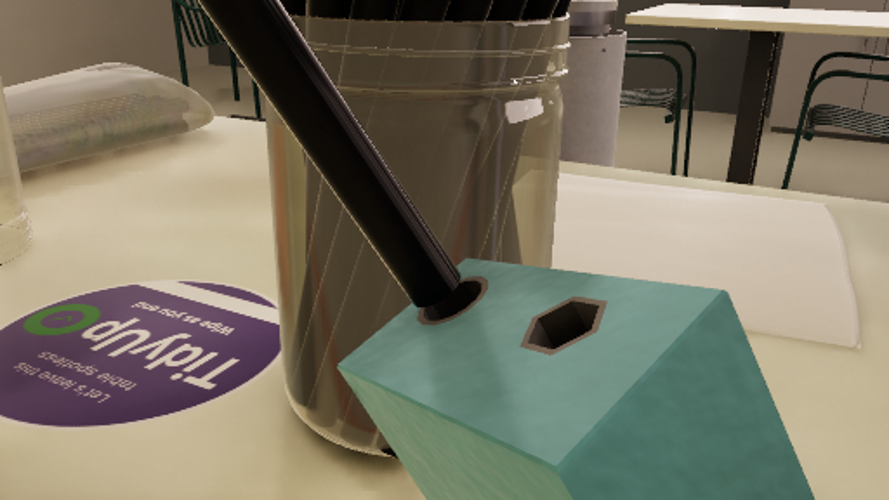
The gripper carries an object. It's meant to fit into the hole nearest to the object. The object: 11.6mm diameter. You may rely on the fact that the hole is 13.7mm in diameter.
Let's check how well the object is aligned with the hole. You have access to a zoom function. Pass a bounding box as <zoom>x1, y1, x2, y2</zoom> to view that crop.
<zoom>320, 130, 630, 440</zoom>
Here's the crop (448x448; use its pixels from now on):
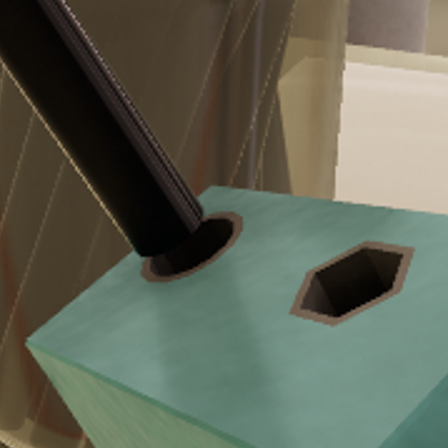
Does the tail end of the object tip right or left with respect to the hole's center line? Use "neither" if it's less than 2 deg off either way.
Left
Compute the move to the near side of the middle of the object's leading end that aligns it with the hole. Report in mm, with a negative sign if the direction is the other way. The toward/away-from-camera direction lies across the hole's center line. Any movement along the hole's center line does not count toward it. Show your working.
Leading end at [169, 230], hole at [191, 246]
Gap along the axis ≈ 3.2 mm
Pushed straight in, it lands at [180, 248]
Its miss has a component of 4.3 px to the far side
Scale that way ≈ 2.82 px/mm
Offset = 4.3 / 2.82 = 1.5 mm
Final answer: 1.5
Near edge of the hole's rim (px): [202, 263]
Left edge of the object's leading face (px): [135, 252]
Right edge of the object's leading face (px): [203, 207]
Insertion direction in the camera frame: [0.47, 0.82, 0.34]
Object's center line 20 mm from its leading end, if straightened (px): [100, 111]
